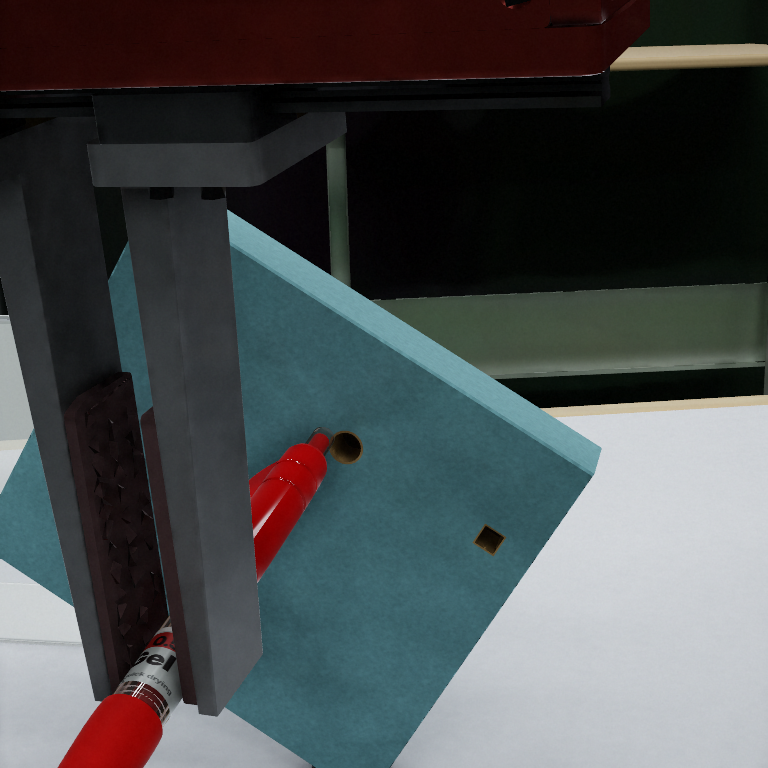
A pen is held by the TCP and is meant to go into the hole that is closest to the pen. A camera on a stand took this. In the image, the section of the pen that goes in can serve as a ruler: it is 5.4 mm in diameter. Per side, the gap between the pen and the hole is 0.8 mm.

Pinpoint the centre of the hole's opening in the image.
[346, 447]
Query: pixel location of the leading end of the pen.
[325, 434]
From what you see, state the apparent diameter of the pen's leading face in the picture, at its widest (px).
23
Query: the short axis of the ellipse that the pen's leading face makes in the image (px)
18
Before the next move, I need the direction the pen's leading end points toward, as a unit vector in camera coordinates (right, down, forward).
[0.30, -0.47, 0.83]
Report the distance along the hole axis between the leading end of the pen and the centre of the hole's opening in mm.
2 mm
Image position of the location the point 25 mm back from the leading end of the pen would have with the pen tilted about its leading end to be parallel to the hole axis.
[292, 470]
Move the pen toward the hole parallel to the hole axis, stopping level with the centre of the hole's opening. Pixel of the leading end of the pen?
[327, 432]
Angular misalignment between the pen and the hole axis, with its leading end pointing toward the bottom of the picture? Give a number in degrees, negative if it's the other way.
-13
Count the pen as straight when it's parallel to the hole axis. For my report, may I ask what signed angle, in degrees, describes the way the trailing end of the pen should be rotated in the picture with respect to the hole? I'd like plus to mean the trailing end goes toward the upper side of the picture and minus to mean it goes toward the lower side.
+13°
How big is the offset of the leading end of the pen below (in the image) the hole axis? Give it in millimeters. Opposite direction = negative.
-3
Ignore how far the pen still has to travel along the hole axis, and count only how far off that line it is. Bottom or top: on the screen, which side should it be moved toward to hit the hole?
bottom
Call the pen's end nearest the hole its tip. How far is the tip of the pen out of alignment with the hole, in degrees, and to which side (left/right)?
4 degrees, right
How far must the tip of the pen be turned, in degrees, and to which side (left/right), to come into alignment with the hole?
4 degrees, left
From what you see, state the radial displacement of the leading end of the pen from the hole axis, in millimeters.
5
